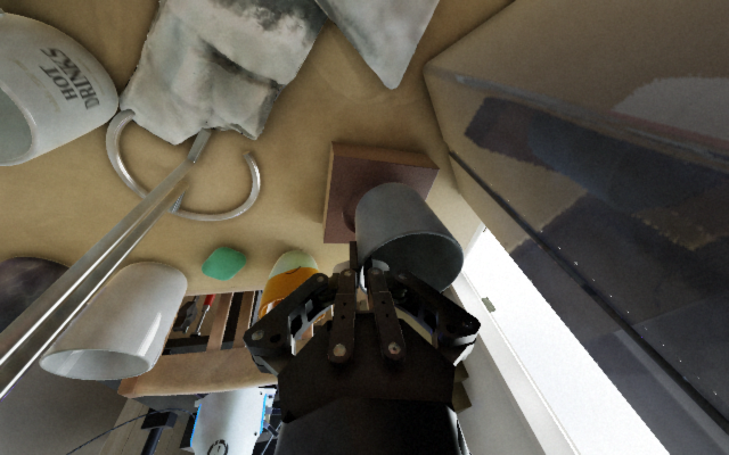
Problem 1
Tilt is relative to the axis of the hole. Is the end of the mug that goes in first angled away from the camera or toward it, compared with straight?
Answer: away

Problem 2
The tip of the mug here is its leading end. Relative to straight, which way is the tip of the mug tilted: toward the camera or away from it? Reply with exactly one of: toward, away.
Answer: away

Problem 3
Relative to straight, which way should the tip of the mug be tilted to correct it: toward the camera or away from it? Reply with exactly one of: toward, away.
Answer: toward

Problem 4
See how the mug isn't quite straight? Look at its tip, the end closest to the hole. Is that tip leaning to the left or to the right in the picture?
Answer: Right

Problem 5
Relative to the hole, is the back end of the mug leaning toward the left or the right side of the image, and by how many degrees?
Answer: Toward the left side, 2 degrees

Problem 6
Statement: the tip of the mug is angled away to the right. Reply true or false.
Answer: true

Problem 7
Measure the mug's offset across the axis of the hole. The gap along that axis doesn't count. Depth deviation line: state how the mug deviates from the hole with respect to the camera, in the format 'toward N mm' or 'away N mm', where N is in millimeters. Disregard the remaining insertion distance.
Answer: toward 8.3 mm

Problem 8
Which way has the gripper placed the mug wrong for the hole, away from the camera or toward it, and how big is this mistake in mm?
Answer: Toward the camera, 8.3 mm.

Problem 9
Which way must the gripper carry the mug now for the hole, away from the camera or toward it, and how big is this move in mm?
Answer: Away from the camera, 8.3 mm.

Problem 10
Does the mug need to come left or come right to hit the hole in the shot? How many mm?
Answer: Left, 13.2 mm
